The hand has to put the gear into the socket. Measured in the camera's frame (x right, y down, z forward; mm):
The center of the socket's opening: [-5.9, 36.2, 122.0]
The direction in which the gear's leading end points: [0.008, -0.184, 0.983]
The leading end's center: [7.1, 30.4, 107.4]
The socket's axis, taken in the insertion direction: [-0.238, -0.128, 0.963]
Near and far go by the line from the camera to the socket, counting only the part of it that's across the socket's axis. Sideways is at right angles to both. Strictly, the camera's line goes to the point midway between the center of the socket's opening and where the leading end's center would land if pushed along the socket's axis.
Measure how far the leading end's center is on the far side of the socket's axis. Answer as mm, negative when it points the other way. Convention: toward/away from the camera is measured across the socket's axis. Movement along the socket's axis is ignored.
-2
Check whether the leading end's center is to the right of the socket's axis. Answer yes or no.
yes
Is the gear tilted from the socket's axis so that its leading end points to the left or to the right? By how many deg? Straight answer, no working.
14 degrees right
